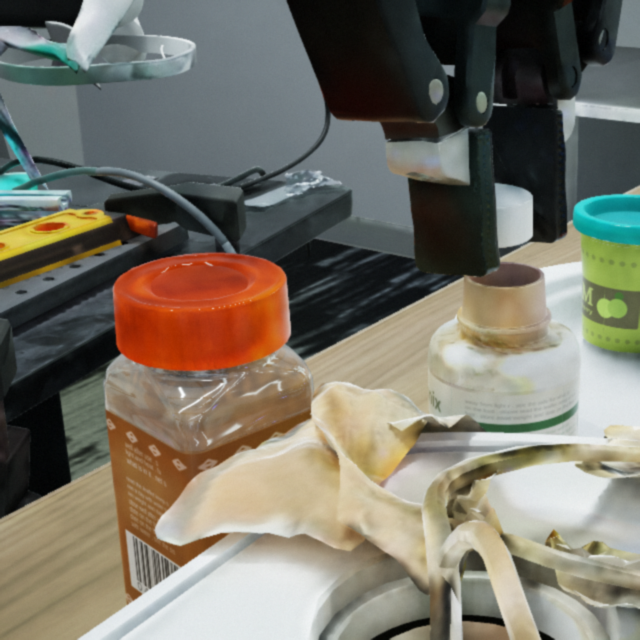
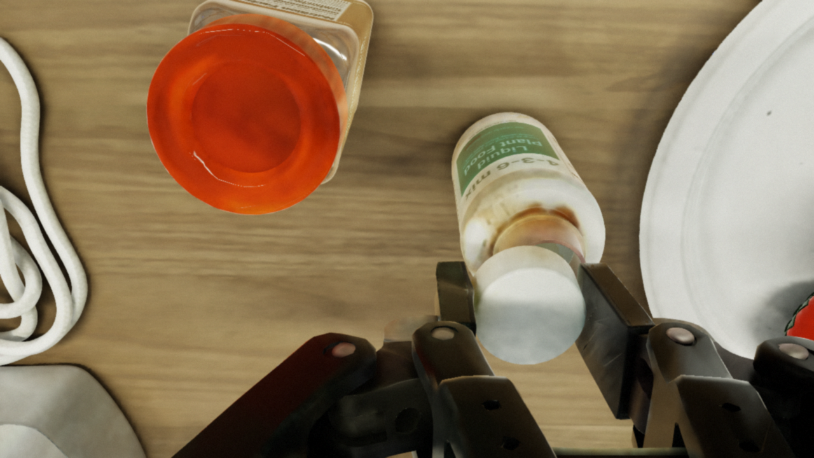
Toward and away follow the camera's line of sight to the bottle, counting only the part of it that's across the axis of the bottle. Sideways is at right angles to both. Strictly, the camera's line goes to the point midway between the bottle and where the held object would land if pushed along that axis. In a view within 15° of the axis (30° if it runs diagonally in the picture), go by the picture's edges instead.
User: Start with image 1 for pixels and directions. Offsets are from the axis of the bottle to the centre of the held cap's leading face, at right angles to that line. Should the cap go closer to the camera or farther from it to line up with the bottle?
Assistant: Farther
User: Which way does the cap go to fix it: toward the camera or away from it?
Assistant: Away from the camera, 6 mm.
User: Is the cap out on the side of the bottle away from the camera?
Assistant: No
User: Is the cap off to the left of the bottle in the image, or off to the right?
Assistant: It's off to the left.
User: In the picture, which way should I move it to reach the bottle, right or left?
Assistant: right
